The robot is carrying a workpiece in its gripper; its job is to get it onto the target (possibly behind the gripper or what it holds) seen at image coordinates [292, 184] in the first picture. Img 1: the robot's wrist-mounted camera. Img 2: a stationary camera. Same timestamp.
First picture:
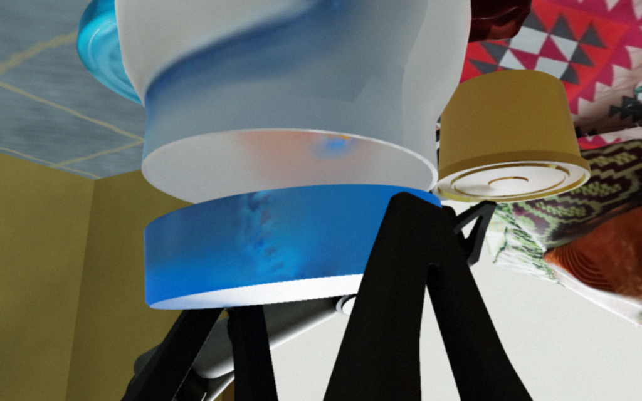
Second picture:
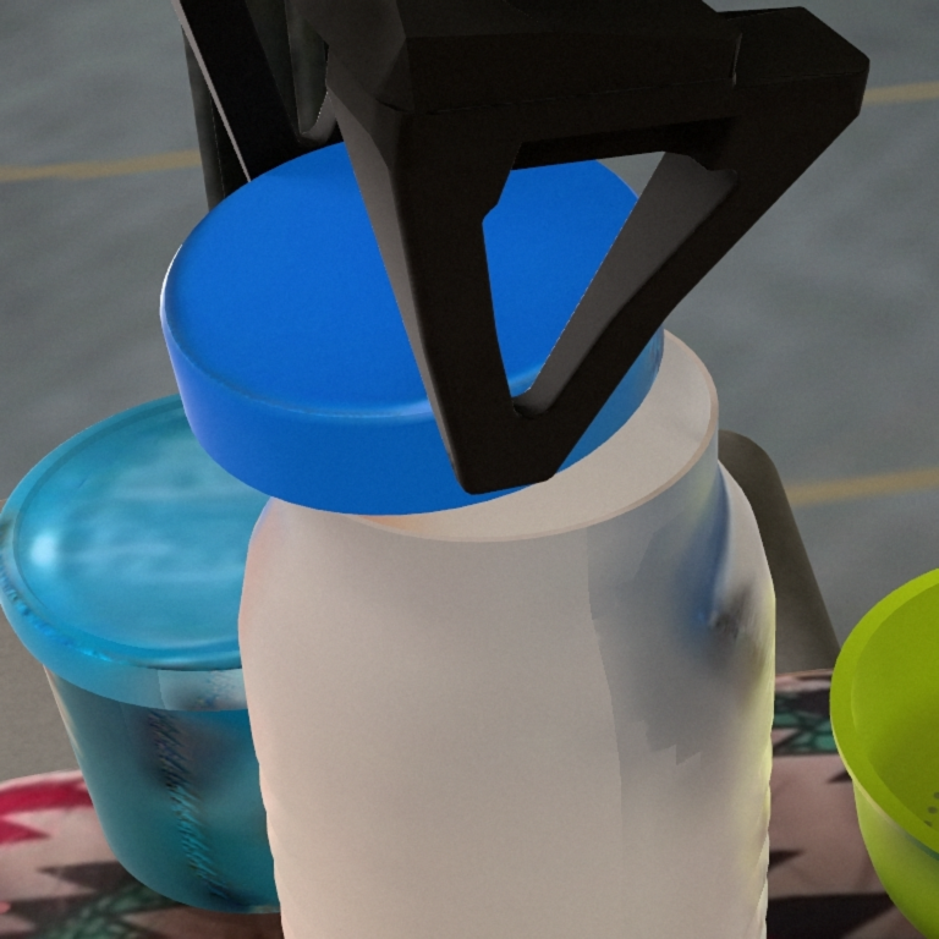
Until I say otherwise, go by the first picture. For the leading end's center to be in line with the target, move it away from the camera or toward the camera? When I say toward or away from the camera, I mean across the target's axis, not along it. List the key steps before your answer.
The first picture: leading end at (295, 226), target at (292, 184)
The second picture: leading end at (421, 351), target at (493, 406)
Let g be the gap along the axis, d the offset away from the first picture's camera, and s the offset to the right in the first picture
s ≈ 1.2 mm
In the first picture it looks 11.2 mm out along the axis: 0.96 g + 0.29 d = 11.2
In the second picture it looks -11.0 mm across the axis (right is positive): -0.85 d - 0.52 s = -11.0
Solving: g = 8.0 mm, d = 12.2 mm
=> Toward
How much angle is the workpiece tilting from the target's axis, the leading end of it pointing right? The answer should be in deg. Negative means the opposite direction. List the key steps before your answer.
Leading end at (295, 226)
10 mm back along its center line: (299, 262)
If it were straight, that would be at (294, 262)
The difference has a component of 4.5 px right
At about 3.75 px/mm, that's 4.5 / 3.75 = 1.2 mm
Its back end leans asin(1.2 / 10) = 7° that way, so its leading end points left
=> -7
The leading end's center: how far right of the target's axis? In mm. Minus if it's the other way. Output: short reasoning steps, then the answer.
Leading end at (295, 226), target at (292, 184)
Gap along the axis ≈ 8.1 mm
Pushed straight on, it lands at (296, 197)
Its miss has a component of 4.7 px right
Scale that way ≈ 3.79 px/mm
Offset = 4.7 / 3.79 = 1.2 mm
=> 1.2
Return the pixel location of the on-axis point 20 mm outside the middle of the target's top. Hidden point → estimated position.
(289, 263)
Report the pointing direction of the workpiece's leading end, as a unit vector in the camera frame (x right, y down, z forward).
[-0.11, -0.96, 0.24]
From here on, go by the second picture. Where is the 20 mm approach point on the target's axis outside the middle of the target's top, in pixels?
(486, 299)
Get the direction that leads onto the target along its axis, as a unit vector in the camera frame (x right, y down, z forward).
[0.06, 0.82, 0.58]
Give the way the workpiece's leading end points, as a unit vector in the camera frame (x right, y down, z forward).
[0.12, 0.75, 0.65]
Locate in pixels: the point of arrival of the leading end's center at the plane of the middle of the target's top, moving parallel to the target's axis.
(425, 393)
